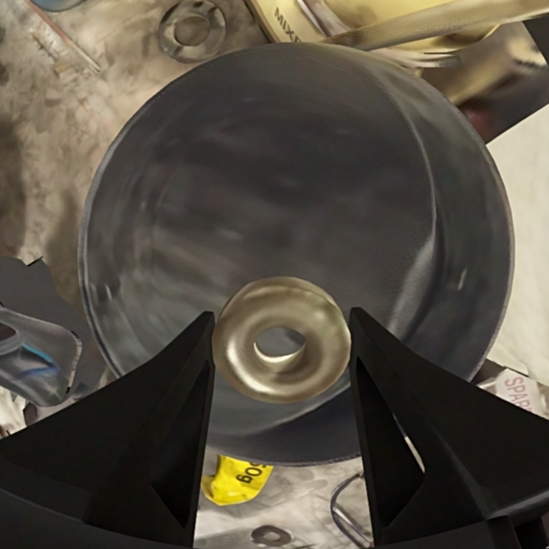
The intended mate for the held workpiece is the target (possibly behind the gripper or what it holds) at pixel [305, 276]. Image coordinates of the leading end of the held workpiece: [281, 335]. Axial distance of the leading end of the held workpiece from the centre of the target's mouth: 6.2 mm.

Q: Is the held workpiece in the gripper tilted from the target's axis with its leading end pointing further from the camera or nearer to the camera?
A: nearer
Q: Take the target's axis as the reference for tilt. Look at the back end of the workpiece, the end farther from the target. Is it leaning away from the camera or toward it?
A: Away
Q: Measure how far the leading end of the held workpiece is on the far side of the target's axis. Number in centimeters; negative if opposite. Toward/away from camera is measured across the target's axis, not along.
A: 1.60
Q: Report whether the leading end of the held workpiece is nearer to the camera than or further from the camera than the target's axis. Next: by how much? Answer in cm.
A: 1.60 cm further
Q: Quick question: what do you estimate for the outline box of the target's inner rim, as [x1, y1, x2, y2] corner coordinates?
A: [82, 48, 509, 463]
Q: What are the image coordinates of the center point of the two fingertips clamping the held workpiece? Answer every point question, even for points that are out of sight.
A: [281, 326]
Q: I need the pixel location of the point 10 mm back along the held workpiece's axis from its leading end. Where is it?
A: [281, 351]
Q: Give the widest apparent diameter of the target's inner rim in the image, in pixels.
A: 428
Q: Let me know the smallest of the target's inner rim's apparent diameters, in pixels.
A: 412
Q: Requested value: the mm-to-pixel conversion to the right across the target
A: 3.1
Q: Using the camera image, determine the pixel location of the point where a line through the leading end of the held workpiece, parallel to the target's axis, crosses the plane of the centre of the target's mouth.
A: [280, 328]
